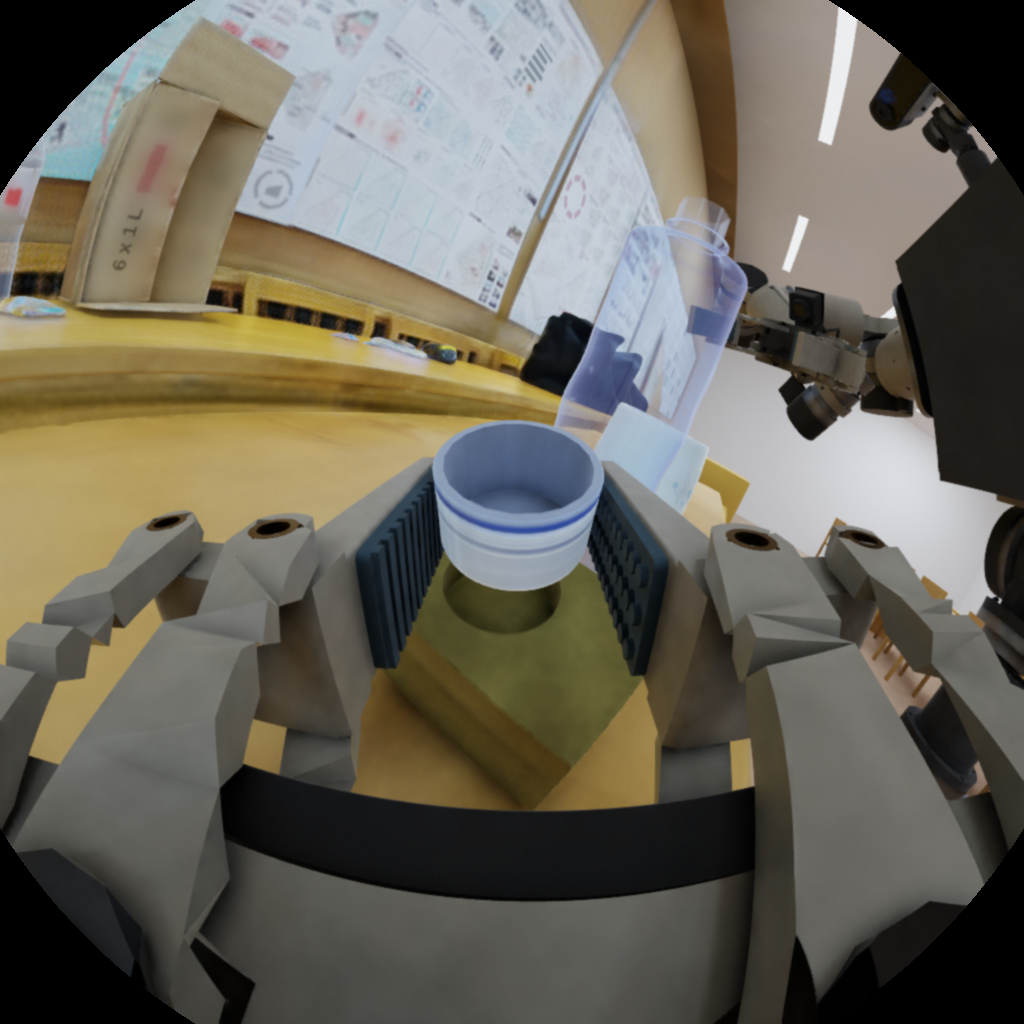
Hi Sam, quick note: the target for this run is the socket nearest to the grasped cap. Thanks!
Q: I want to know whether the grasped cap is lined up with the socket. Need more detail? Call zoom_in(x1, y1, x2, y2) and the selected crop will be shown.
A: zoom_in(240, 360, 660, 780)
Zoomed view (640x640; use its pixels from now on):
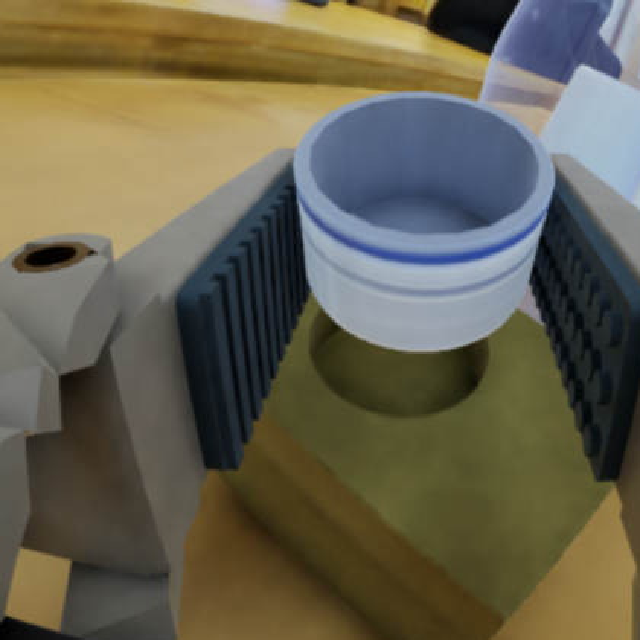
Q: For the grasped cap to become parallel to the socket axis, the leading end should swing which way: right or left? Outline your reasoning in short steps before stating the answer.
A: Leading end at (417,268)
20 mm back along its center line: (424,161)
If it were straight, that would be at (434,156)
The difference has a component of 9.2 px left
At about 7.67 px/mm, that's 9.2 / 7.67 = 1.2 mm
Its tail end leans asin(1.2 / 20) = 3° that way, so its leading end points right
=> left
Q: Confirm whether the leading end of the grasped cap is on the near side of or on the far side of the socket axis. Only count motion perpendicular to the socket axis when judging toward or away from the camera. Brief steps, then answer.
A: Leading end at (417,268), socket at (399,342)
Gap along the axis ≈ 34.2 mm
Pushed straight in, it lands at (396,401)
Its miss has a component of 58.9 px to the near side
Scale that way ≈ 3.94 px/mm
Offset = 58.9 / 3.94 = 14.9 mm
=> near side
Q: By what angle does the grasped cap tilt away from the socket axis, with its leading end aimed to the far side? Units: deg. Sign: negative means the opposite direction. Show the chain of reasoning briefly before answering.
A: If it were straight, the grasped cap would be seen about 48° from end-on
It's seen about 44° from end-on
Its tail end leans 48 - 44 = 4° to the near side, so its leading end points to the far side
=> 4
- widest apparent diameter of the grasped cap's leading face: 217 px
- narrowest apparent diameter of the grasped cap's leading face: 157 px
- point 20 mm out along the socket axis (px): (409,270)
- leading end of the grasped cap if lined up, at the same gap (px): (418,209)
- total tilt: 5 degrees
